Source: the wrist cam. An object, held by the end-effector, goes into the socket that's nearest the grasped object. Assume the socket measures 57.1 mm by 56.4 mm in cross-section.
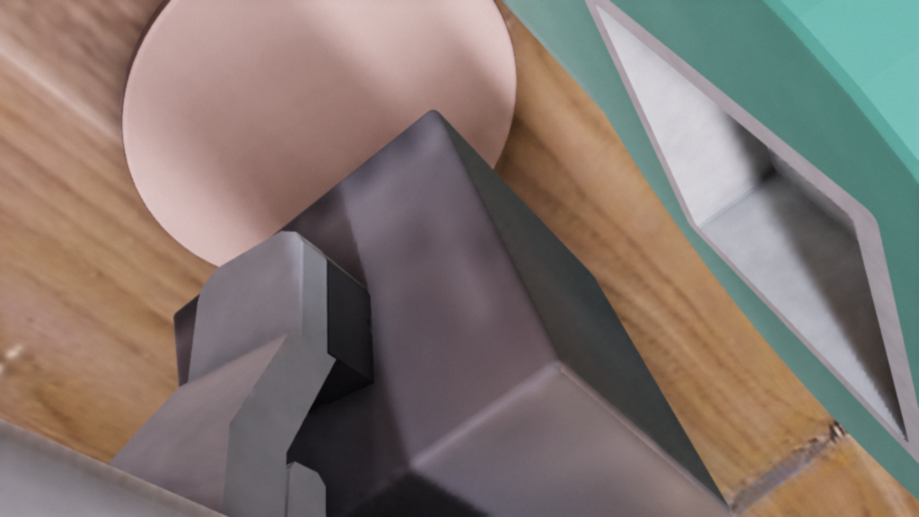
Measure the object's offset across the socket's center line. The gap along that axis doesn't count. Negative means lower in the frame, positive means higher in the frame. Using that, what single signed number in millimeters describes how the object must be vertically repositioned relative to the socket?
-3.6 mm

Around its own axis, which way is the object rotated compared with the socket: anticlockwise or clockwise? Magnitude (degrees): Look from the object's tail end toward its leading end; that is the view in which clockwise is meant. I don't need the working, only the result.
anticlockwise, 1 degree

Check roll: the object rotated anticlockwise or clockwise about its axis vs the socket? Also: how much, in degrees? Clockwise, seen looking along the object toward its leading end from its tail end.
anticlockwise, 1 degree

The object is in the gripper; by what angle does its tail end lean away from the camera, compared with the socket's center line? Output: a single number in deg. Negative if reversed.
9

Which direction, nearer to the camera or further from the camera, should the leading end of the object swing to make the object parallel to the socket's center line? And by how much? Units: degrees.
further, 9 degrees

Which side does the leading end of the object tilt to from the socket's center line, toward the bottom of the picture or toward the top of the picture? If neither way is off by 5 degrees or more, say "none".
none

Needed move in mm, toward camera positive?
-3.1 mm

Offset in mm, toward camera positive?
3.1 mm

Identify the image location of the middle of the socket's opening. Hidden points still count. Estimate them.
[750, 222]

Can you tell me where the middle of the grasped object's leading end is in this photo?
[582, 307]

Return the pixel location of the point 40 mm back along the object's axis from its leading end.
[375, 453]

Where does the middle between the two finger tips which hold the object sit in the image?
[427, 370]

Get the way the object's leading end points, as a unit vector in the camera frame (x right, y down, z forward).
[0.78, -0.58, -0.22]

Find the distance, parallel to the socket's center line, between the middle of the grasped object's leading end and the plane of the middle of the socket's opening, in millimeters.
27.6 mm

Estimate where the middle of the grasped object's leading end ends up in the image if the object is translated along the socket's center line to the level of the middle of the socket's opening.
[739, 199]

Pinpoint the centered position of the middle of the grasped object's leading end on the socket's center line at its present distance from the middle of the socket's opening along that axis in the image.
[596, 328]

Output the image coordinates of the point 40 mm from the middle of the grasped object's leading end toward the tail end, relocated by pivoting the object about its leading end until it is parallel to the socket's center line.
[362, 460]
